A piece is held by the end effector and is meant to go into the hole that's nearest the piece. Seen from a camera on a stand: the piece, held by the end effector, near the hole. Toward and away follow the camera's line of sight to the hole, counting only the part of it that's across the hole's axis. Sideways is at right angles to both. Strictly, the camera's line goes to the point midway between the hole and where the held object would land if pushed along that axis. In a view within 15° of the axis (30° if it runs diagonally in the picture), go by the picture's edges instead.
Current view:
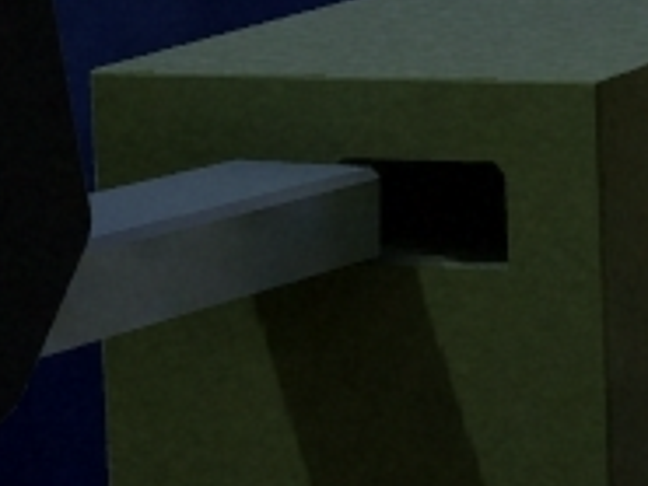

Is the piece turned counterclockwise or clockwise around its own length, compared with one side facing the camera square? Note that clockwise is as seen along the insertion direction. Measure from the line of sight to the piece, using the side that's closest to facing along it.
Clockwise
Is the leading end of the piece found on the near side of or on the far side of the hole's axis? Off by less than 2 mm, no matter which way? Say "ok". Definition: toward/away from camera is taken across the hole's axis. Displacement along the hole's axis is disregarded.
Far side
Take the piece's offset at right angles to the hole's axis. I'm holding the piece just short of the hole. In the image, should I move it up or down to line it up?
down
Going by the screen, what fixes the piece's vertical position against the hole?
Bring it lower
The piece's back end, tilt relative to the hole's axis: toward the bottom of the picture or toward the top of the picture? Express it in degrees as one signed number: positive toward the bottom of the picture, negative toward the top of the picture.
-3
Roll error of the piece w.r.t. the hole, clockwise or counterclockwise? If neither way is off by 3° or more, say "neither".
neither
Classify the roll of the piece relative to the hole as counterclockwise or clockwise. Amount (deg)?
Clockwise, 1°
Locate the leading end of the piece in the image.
(303, 207)
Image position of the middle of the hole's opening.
(419, 213)
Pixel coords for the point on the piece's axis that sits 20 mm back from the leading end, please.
(163, 243)
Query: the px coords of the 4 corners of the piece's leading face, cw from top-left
(227, 159), (379, 167), (379, 255), (227, 245)
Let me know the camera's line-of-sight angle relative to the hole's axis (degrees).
26°
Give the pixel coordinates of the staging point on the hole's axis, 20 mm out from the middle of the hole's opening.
(288, 265)
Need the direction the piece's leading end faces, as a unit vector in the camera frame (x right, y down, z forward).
[0.38, -0.06, 0.92]
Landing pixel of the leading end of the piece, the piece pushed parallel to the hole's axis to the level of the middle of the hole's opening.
(309, 204)
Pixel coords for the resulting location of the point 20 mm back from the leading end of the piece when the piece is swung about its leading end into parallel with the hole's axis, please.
(165, 258)
